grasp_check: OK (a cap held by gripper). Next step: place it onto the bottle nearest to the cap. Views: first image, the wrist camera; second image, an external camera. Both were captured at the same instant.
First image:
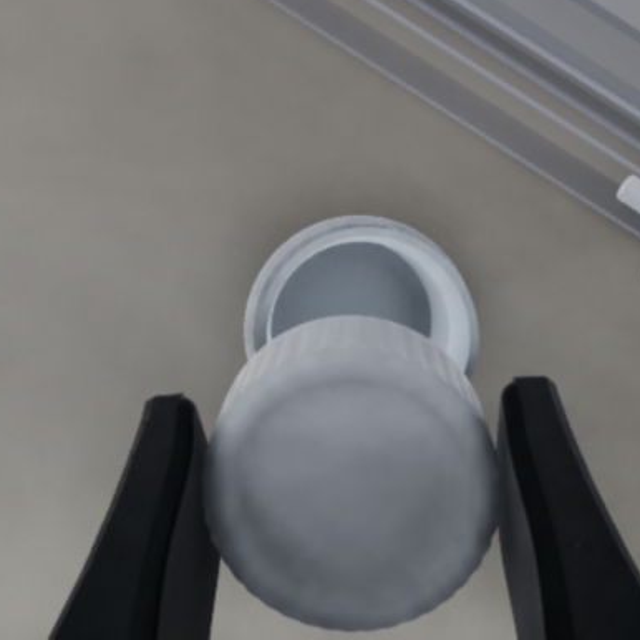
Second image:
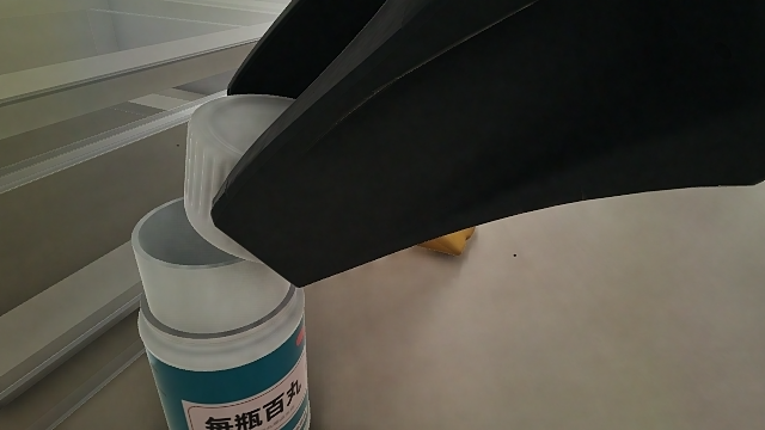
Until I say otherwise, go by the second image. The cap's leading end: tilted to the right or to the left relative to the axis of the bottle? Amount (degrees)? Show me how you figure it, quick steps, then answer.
Leading end at (278, 210)
10 mm back along its center line: (285, 168)
If it were straight, that would be at (274, 165)
The difference has a component of 10.2 px to the right
At about 5.25 px/mm, that's 10.2 / 5.25 = 1.9 mm
Its back end leans asin(1.9 / 10) = 11° that way, so its leading end points to the left
Answer: left, 11 degrees
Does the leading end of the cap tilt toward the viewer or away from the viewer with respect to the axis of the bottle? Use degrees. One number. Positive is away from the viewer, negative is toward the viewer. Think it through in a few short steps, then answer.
Leading end at (278, 210)
10 mm back along its center line: (285, 168)
If it were straight, that would be at (274, 165)
The difference has a component of 2.0 px toward the viewer
At about 2.22 px/mm, that's 2.0 / 2.22 = 0.9 mm
Its back end leans asin(0.9 / 10) = 5° that way, so its leading end points away from the viewer
Answer: 5
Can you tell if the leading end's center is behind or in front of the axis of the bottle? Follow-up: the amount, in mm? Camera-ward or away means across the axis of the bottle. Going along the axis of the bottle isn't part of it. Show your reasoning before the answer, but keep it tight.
Leading end at (278, 210), bottle at (212, 224)
Gap along the axis ≈ 4.5 mm
Pushed straight on, it lands at (279, 228)
Its miss has a component of 11.7 px toward the viewer
Scale that way ≈ 2.49 px/mm
Offset = 11.7 / 2.49 = 4.7 mm
Answer: in front, 4.7 mm
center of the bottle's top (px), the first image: (368, 337)
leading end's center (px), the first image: (351, 442)
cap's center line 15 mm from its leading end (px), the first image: (350, 486)
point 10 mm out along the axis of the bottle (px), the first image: (373, 340)
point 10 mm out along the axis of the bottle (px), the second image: (205, 182)
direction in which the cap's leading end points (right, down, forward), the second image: [-0.26, 0.82, 0.52]
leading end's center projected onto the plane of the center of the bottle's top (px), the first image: (349, 437)
